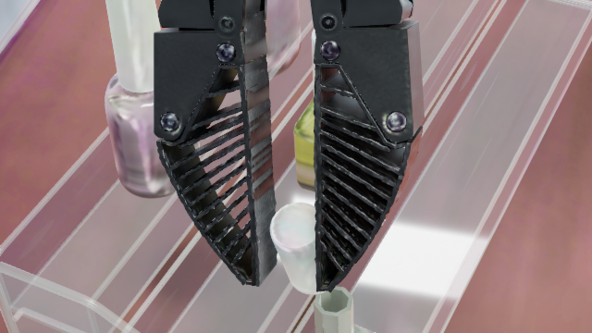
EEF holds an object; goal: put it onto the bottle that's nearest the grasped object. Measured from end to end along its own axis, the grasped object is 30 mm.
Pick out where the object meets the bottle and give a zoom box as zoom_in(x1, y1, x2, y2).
zoom_in(240, 153, 420, 333)
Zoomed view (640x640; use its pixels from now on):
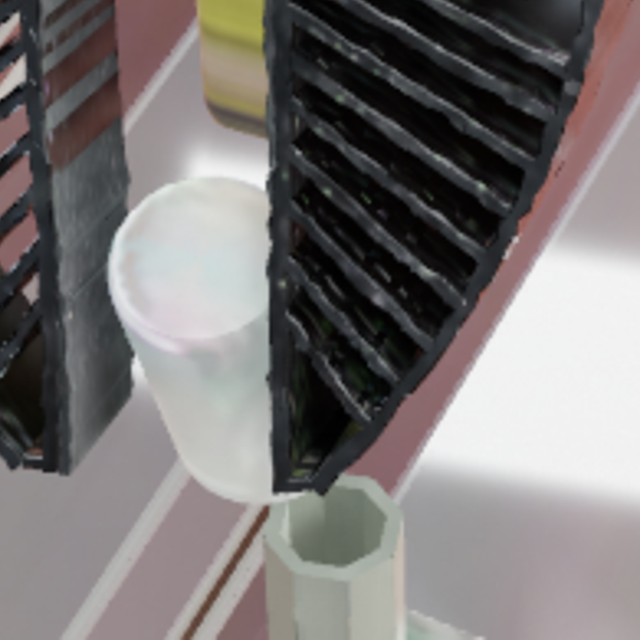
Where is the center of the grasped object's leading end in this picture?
(266,417)
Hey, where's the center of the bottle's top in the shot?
(333,525)
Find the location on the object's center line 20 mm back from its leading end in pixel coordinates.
(224,313)
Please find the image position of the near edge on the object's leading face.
(272,503)
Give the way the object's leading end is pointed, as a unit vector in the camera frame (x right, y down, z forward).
[0.18, 0.50, 0.85]
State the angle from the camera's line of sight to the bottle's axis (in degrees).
39
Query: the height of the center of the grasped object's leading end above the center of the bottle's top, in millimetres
8.3
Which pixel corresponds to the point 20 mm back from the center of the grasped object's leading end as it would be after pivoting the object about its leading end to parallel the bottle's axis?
(258,258)
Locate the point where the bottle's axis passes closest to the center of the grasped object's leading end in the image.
(331,463)
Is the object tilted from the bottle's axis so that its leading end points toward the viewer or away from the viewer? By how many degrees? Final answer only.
15° away
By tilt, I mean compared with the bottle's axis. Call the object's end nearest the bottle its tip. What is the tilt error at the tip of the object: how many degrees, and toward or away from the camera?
15° away from the camera
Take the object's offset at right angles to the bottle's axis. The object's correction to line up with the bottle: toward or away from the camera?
Toward
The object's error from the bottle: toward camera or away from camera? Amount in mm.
Away from camera, 5.4 mm.
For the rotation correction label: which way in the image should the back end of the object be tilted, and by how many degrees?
Right, 8°
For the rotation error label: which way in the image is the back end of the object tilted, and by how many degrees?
Left, 8°
